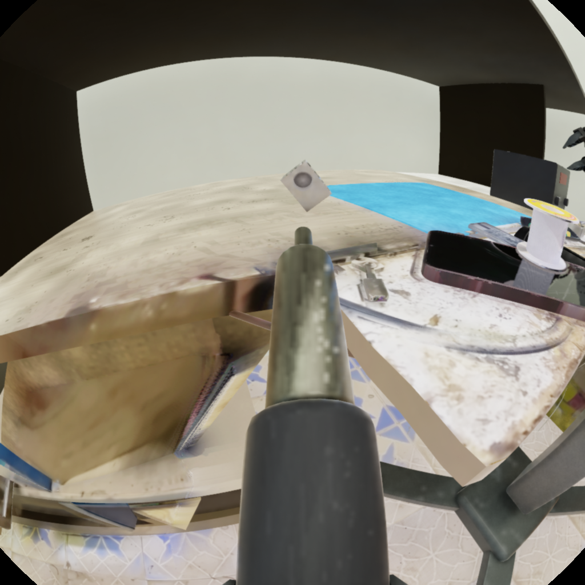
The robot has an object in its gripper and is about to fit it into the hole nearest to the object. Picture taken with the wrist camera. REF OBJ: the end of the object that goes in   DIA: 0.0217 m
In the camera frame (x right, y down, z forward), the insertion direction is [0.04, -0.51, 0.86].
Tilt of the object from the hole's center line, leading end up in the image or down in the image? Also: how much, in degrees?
11.6 deg up
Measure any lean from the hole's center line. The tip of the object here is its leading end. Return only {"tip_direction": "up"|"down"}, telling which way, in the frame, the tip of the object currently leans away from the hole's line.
{"tip_direction": "up"}
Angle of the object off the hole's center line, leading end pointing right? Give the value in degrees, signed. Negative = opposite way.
-1.7
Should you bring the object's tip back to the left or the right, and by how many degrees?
The right, 1.7°
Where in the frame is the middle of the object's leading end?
(303, 233)
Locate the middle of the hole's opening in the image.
(302, 181)
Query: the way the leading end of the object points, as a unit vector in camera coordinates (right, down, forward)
[0.01, -0.67, 0.74]
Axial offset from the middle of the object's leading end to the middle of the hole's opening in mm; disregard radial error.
Can't tell exactly from nearly end-on: roughly 187 to 221 mm. A look from the side would help.
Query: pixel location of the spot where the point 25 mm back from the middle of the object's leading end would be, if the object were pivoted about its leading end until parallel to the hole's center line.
(302, 254)
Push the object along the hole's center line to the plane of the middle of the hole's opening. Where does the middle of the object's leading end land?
(303, 181)
